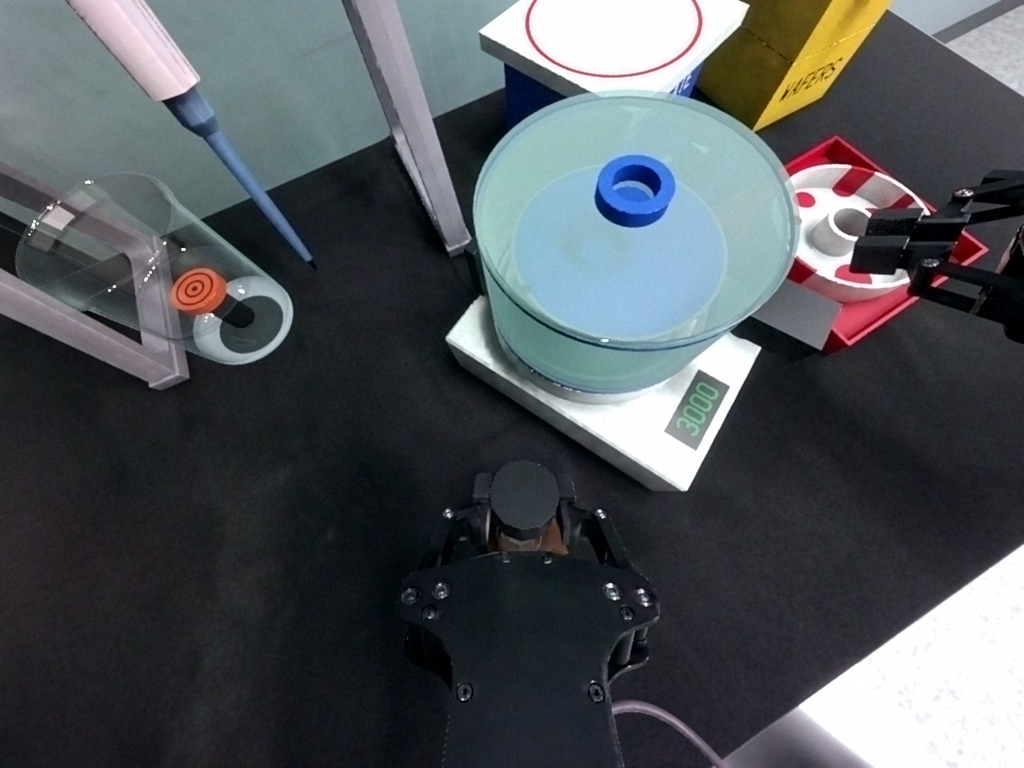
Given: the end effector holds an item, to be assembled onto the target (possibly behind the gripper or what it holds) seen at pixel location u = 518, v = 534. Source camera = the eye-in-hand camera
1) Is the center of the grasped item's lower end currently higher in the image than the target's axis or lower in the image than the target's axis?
Higher

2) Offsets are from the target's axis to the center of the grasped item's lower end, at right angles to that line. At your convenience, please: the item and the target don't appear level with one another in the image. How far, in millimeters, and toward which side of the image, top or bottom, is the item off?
Toward the top, 15.1 mm

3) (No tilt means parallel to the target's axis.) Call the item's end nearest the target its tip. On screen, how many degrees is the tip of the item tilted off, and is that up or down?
20°, down

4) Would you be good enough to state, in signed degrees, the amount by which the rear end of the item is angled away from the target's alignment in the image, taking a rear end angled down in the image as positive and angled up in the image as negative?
-20°

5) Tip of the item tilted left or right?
Left

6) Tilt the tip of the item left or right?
Right
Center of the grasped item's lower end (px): (523, 507)
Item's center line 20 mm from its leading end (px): (524, 494)
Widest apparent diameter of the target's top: 48 px
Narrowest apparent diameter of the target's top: 43 px
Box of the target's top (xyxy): [497, 511, 540, 558]
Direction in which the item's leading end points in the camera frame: [0.00, 0.61, 0.79]
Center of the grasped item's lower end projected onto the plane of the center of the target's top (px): (523, 506)
